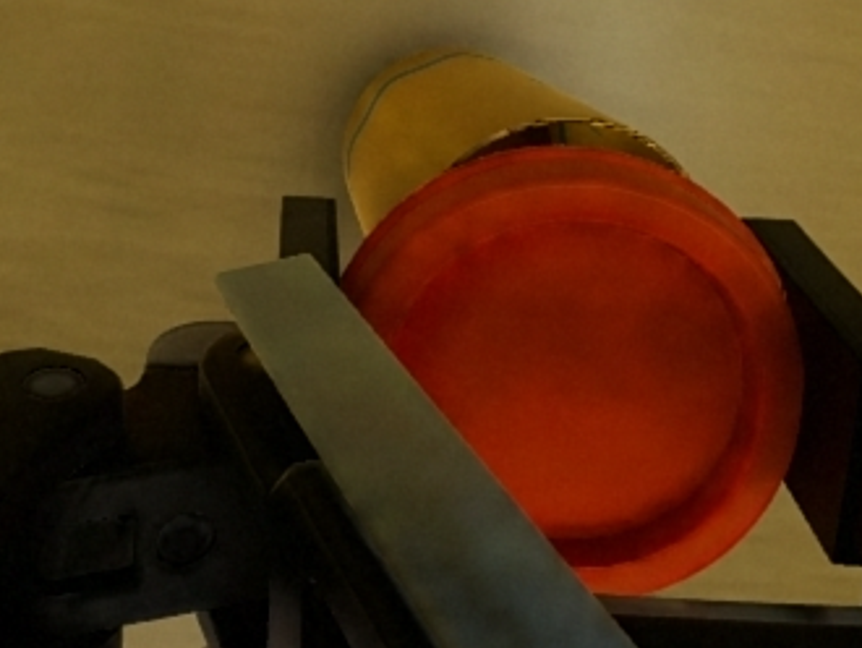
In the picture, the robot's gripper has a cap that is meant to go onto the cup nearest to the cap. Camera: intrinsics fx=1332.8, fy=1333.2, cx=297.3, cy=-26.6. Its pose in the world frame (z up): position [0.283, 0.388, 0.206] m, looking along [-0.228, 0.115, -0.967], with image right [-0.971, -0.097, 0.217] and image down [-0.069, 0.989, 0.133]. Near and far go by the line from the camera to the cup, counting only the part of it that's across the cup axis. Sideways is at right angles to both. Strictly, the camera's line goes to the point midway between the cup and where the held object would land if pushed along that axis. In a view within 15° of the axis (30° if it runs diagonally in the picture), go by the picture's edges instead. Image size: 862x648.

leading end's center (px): (556, 367)
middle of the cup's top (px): (562, 280)
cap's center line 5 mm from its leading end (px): (566, 389)
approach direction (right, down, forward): [-0.22, -0.13, 0.97]
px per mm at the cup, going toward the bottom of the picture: 7.6
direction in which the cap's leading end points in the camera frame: [-0.03, -0.19, 0.98]
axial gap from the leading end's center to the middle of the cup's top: 25 mm
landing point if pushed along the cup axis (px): (478, 286)

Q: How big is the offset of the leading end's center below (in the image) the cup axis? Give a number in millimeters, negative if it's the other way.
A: 8

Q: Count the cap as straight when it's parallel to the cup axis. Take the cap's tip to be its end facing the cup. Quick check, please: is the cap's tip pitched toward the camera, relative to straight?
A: No

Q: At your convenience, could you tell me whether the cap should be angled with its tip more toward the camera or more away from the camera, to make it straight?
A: Toward

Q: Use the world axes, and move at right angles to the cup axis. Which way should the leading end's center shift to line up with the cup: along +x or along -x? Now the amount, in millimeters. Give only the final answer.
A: 11 mm -x

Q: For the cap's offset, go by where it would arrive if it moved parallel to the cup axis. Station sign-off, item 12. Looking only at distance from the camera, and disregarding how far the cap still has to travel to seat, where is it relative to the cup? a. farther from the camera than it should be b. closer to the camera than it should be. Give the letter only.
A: b

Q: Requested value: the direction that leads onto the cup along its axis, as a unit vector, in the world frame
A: [0.00, 0.00, -1.00]

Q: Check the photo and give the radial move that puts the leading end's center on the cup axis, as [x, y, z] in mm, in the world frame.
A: [-11.5, -1.0, 0.0]

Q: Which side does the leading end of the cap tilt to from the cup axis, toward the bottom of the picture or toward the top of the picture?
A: up

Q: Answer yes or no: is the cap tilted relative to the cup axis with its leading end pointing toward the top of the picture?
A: yes

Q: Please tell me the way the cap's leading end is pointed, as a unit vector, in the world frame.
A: [-0.19, -0.08, -0.98]
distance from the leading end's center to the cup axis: 12 mm
